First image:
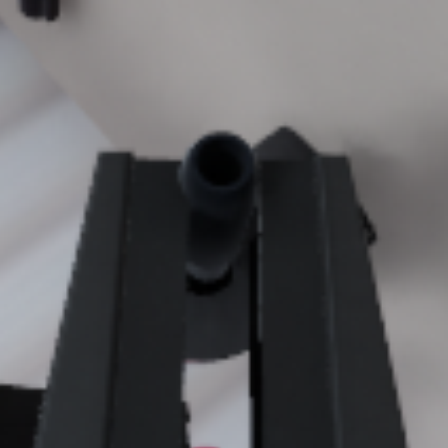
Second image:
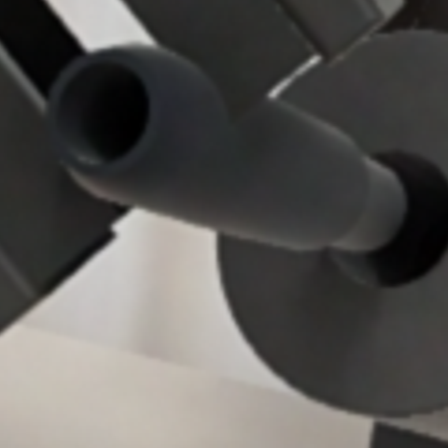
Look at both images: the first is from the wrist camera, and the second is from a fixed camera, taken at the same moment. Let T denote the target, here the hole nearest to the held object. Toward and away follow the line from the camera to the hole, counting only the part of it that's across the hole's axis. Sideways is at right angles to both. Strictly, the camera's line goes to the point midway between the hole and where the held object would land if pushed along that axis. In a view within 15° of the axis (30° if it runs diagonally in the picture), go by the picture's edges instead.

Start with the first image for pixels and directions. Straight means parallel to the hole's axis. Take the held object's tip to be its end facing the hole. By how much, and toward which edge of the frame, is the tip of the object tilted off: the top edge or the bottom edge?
7.1° toward the bottom edge
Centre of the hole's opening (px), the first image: (203, 259)
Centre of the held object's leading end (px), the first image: (206, 258)
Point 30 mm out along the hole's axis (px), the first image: (209, 236)
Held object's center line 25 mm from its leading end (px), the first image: (213, 218)
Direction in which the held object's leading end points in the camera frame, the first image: [0.02, 0.40, 0.92]
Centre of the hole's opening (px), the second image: (389, 218)
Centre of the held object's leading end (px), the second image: (362, 206)
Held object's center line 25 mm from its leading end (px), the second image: (257, 168)
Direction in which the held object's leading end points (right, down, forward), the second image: [0.46, 0.11, 0.88]
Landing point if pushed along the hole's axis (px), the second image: (382, 218)
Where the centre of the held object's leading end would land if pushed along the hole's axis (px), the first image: (205, 261)
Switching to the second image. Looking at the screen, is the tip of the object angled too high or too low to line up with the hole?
Too high
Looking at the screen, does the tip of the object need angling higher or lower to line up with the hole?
Lower
